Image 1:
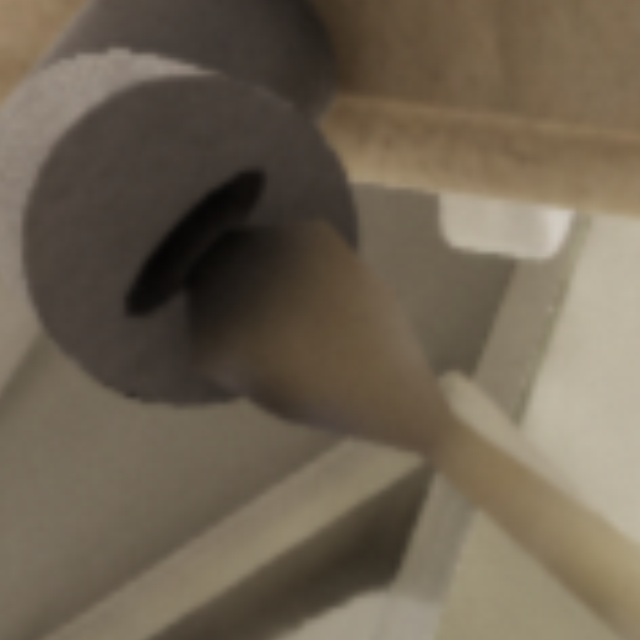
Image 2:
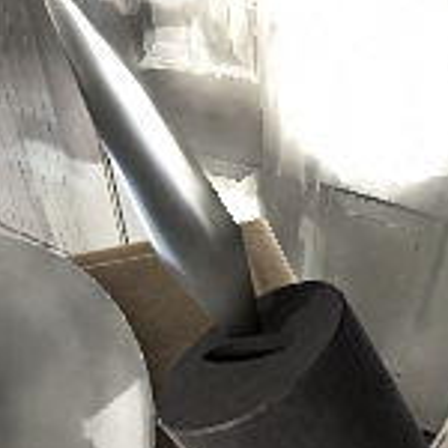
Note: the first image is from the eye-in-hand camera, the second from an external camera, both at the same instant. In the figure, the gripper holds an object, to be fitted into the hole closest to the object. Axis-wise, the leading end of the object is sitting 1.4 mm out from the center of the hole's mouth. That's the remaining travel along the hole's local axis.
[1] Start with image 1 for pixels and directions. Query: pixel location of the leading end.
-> (210, 255)

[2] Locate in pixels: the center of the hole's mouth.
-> (195, 242)

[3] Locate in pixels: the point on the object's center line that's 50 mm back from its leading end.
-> (383, 392)

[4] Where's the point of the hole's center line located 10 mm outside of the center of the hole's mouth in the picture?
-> (214, 254)

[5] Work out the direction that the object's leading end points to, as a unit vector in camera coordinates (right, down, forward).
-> [-0.44, -0.25, 0.86]

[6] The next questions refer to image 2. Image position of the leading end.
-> (245, 335)

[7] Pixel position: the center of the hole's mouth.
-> (244, 350)

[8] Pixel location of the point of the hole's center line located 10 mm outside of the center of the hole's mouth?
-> (208, 299)

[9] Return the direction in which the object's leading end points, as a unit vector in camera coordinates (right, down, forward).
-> [0.49, 0.87, 0.06]

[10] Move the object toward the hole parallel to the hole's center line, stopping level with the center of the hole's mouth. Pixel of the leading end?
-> (250, 342)

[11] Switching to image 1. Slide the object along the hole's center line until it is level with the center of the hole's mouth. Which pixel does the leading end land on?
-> (207, 253)

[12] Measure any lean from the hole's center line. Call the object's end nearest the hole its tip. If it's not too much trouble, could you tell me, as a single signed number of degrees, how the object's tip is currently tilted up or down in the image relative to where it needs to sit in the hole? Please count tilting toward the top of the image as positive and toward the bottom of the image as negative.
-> +6°

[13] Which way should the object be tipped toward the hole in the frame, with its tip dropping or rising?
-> dropping

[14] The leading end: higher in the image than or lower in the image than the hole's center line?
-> Lower

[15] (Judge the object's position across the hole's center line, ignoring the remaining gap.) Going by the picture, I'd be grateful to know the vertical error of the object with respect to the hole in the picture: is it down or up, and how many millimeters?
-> Down, 1.2 mm

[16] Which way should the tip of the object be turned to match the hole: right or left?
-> Right

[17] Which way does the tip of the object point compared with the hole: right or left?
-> Left

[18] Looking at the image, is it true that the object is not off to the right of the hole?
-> No

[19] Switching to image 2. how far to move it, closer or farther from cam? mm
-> closer, 1.0 mm

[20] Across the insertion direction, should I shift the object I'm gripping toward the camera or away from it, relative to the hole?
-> I should shift it toward the camera.
